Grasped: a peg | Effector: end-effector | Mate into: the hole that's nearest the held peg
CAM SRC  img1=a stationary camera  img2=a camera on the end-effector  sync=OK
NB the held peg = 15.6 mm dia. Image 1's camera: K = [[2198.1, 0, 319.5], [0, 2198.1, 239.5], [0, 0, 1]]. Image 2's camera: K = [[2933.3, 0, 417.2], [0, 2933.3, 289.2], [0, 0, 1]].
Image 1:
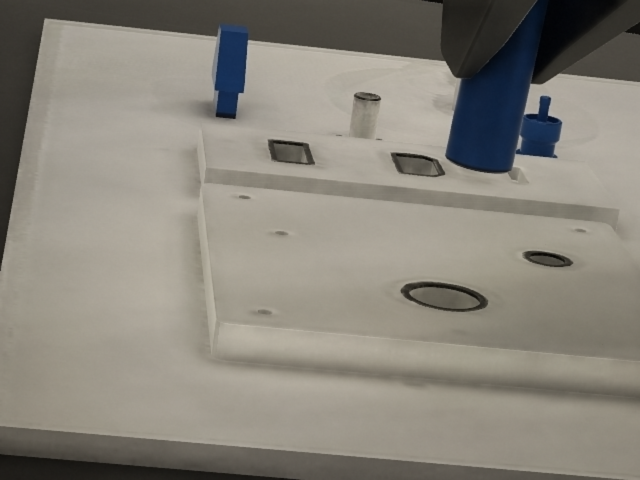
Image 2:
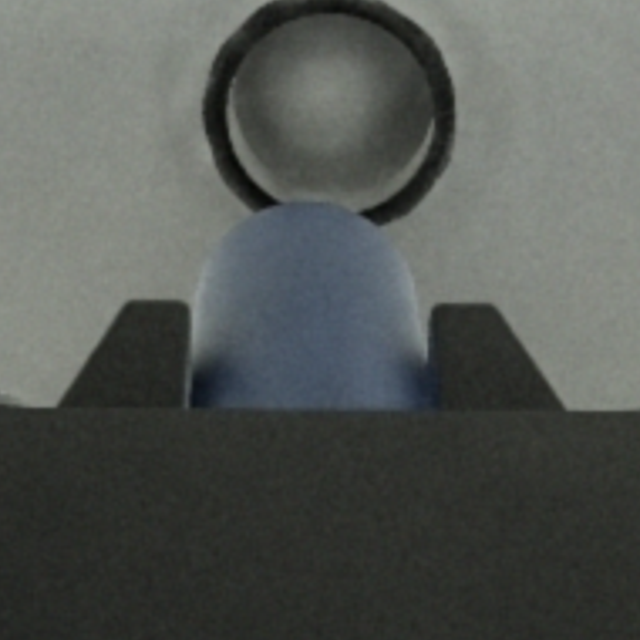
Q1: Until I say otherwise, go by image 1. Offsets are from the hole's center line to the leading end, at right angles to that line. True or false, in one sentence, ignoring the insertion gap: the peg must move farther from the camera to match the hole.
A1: True, it must move farther from the camera.
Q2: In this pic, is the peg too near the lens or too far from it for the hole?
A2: Too near
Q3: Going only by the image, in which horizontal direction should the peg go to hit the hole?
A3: Leftward
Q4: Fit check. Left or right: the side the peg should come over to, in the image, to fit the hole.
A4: Left
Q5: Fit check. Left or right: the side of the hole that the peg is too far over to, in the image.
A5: Right
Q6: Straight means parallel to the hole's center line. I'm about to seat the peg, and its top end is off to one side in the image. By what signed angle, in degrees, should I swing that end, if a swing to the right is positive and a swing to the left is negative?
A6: -3°
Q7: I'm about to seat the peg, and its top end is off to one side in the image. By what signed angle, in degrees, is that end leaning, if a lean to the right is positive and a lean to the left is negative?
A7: 3°
